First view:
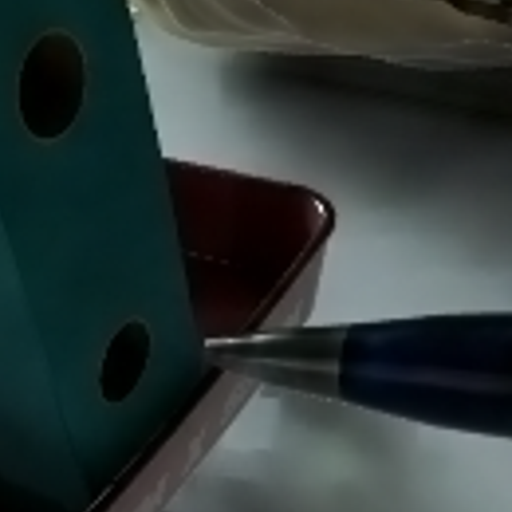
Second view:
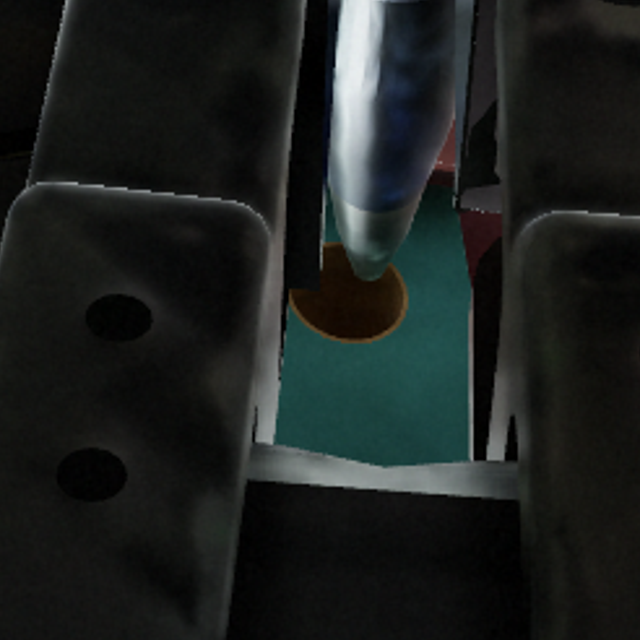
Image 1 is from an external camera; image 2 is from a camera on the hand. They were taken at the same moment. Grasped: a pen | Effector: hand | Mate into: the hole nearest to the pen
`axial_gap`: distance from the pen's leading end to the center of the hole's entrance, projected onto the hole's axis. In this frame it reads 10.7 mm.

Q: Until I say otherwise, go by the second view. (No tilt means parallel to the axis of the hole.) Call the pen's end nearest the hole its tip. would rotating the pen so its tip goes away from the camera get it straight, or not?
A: no

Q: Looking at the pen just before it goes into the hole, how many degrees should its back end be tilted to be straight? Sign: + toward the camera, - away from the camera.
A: -9°

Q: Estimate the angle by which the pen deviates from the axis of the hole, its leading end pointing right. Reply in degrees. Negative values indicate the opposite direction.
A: +6

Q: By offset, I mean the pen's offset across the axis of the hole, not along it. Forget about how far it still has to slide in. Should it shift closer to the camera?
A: No

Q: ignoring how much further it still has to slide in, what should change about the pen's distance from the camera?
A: make it farther
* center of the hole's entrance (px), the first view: (125, 361)
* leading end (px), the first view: (207, 350)
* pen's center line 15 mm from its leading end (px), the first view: (350, 363)
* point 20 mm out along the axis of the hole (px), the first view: (288, 418)
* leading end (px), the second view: (368, 267)
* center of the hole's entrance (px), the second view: (346, 292)
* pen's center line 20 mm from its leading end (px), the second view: (380, 133)
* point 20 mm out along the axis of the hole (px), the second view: (395, 142)
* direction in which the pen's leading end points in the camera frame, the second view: [0.01, 0.56, 0.83]
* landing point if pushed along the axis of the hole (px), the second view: (343, 344)
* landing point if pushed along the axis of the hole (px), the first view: (121, 322)

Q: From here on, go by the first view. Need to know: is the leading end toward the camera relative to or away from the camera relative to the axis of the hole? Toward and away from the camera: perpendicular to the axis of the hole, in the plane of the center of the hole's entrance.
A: toward

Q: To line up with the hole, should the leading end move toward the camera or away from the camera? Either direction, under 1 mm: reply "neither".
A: away
